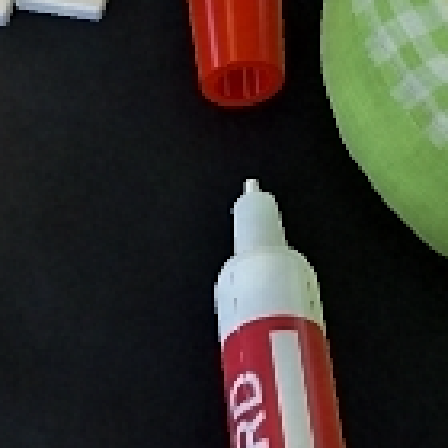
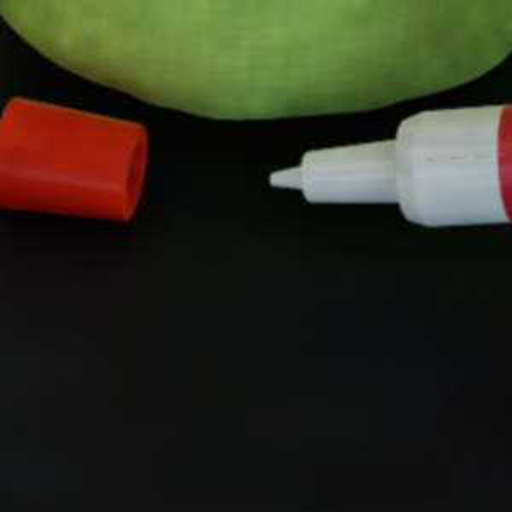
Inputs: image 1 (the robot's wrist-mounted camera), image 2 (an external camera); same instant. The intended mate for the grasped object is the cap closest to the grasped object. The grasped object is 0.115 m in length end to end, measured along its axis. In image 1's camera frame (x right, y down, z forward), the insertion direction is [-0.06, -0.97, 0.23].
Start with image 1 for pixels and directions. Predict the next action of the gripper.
Tilt the grasped object's rear end 16° away from the camera, pivoting on its leading end. Shift the grasped object 3.6 mm away from the camera. Then slide it straight in.
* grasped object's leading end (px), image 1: [251, 181]
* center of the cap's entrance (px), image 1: [242, 84]
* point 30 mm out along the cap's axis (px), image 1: [255, 226]
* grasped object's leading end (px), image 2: [271, 179]
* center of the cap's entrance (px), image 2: [135, 173]
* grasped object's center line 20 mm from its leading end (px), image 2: [393, 171]
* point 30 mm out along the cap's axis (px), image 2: [315, 202]
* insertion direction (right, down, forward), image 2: [-0.95, -0.17, 0.25]
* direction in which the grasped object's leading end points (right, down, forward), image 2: [-0.90, 0.04, 0.43]
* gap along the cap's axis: 22.7 mm
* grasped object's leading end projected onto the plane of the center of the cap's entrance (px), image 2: [134, 157]
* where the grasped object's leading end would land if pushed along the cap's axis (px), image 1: [241, 74]
